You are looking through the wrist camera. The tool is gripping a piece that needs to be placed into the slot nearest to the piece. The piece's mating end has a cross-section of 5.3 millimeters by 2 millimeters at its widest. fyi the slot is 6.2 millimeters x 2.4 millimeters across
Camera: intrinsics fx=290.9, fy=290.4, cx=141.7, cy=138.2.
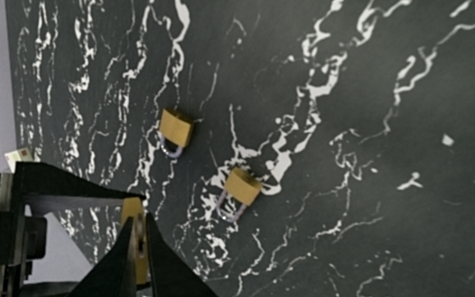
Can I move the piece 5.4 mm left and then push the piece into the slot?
Yes. It's already straight, so go ahead.

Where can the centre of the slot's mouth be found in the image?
(134, 238)

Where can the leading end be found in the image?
(143, 237)

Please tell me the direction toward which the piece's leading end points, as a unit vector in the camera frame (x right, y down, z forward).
[0.04, 0.35, 0.94]

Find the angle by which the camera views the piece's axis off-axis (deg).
3°

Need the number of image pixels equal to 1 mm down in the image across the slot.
1.8

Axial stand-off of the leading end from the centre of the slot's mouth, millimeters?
Unclear from nearly end-on: about 0 to 6 mm. A look from the side would settle it.

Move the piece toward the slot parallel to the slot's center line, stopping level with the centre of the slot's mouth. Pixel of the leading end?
(143, 238)

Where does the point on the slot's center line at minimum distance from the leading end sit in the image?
(133, 238)

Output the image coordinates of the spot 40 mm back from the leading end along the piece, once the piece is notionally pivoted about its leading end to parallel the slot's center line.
(139, 232)

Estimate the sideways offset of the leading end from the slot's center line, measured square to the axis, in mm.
5.4 mm

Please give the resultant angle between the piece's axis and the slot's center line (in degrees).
2°
